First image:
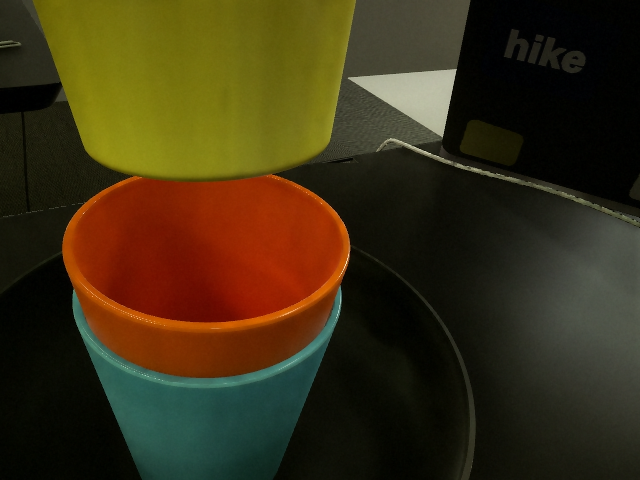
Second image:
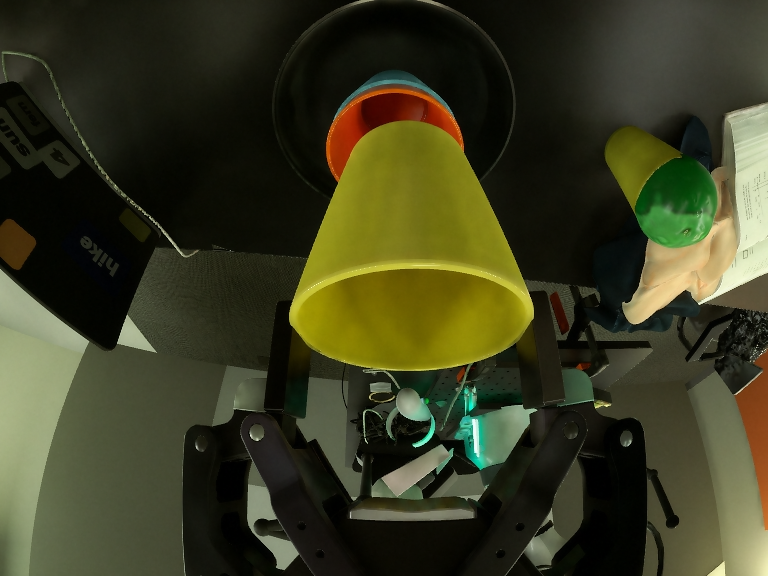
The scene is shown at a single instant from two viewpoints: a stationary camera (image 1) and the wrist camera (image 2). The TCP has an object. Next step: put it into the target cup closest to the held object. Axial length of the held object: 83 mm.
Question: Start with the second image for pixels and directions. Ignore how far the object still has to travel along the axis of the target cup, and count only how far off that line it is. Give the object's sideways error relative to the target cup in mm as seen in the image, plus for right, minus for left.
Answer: +6.0 mm
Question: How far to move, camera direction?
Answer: 8.1 mm away from the camera.
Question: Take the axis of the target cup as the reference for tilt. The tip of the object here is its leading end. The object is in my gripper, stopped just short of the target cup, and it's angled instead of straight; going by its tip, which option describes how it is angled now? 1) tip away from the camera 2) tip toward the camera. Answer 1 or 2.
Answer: 2
